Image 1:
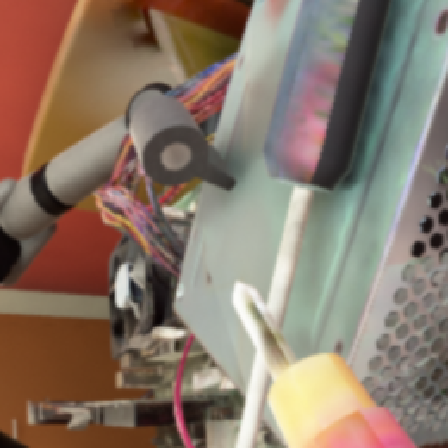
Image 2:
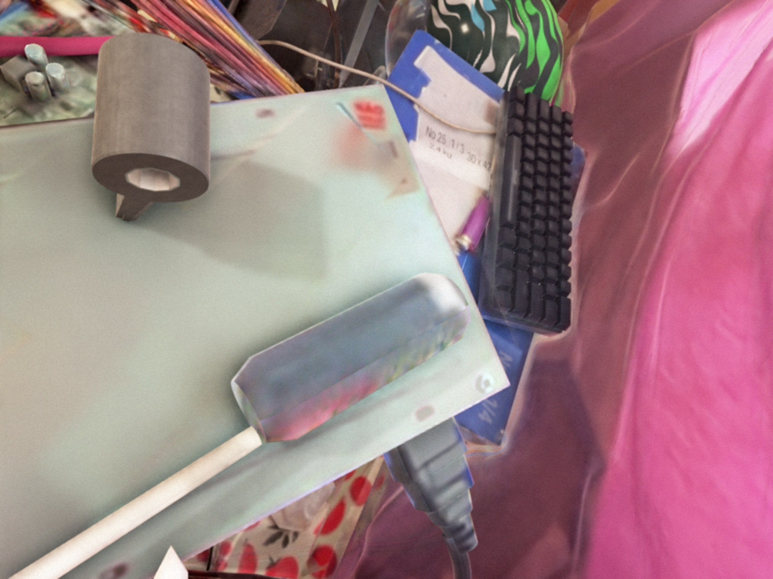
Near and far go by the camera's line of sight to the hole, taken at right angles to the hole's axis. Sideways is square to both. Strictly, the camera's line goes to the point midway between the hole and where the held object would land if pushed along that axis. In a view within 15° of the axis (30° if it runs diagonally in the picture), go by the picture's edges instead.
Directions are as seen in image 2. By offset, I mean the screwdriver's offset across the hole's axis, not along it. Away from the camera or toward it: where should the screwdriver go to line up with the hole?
Away from it

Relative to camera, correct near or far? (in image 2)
Far

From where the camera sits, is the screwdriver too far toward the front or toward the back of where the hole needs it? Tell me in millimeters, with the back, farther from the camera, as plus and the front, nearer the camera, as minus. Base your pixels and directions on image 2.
-4.4 mm

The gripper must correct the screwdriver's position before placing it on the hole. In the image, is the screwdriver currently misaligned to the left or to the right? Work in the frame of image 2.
To the right

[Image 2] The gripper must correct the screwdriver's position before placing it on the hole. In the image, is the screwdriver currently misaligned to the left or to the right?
To the right
